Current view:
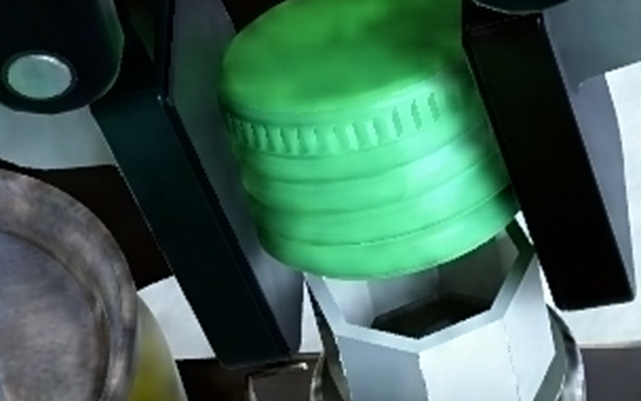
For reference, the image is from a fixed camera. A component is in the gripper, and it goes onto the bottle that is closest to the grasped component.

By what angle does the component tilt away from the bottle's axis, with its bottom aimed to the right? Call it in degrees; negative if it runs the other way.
3

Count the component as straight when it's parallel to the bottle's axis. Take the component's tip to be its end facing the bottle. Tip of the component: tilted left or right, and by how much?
Right by 3°

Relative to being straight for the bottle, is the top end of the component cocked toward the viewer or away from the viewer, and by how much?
Away from the viewer, 17°

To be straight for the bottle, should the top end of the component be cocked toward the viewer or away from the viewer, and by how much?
Toward the viewer, 17°

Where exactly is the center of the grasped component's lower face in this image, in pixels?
(403, 205)

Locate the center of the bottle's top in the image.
(418, 263)

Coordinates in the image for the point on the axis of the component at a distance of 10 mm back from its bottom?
(374, 106)

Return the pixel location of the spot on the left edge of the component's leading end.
(260, 245)

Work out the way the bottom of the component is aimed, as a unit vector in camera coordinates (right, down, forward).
[0.25, 0.88, 0.41]

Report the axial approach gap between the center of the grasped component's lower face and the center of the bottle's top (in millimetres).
7.6

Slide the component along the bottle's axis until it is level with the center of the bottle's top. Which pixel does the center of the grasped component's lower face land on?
(416, 264)

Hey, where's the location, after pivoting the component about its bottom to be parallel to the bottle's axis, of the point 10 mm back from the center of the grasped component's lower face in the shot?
(384, 125)
